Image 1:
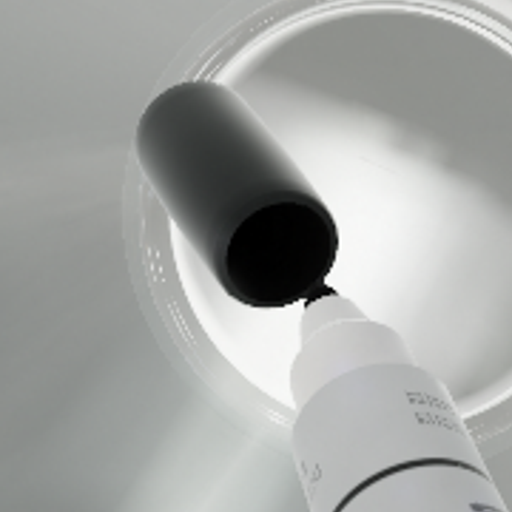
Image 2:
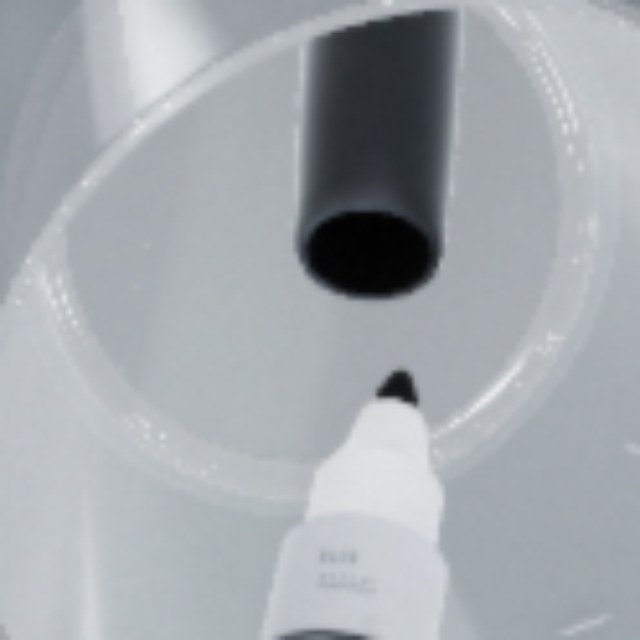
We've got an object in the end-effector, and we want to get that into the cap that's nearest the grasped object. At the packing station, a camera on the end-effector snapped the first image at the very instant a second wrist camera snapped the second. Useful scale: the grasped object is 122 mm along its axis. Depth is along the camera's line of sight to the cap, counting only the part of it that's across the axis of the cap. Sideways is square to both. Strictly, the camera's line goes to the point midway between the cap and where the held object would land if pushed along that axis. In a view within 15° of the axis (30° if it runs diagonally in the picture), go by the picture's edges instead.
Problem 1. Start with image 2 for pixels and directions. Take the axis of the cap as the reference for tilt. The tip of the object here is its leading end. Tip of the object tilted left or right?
Right

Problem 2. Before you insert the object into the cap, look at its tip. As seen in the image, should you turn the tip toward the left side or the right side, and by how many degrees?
The left side, 6 degrees

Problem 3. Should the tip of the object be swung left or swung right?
It should be swung left.

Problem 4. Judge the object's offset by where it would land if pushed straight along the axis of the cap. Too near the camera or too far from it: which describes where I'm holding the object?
Too near the camera.

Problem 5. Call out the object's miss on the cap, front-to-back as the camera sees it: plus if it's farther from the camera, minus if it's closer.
-2.4 mm

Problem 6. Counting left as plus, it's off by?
-4.1 mm

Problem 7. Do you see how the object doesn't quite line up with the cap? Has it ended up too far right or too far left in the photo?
It's ended up too far right.

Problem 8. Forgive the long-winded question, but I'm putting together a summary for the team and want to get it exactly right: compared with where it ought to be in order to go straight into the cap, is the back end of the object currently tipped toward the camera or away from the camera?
Toward
